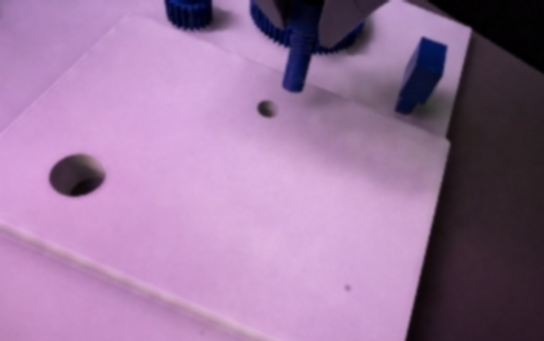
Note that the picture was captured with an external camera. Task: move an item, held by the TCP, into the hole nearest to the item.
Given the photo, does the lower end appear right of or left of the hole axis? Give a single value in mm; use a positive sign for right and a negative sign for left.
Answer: +7.8
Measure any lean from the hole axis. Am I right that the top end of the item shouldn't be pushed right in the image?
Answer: Yes
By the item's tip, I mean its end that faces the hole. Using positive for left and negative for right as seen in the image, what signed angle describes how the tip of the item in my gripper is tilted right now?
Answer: 4°
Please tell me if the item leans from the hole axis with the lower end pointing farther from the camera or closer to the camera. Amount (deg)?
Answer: 16° closer
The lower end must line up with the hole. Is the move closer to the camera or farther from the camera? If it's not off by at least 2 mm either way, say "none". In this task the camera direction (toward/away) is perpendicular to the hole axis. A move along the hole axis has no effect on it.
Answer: none
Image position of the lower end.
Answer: (292,87)
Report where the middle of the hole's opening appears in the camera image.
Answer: (268,108)
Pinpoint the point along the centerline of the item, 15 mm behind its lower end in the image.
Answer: (302,44)
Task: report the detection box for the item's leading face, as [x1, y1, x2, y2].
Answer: [281, 81, 302, 93]
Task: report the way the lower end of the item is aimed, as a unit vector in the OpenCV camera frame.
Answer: [-0.23, 0.63, 0.75]
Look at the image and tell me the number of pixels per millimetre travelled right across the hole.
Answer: 2.5
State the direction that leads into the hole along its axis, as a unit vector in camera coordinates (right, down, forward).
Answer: [-0.15, 0.40, 0.90]
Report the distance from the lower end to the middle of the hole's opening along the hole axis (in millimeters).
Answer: 11.1
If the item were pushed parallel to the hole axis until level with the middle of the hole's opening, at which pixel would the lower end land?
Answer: (288,110)
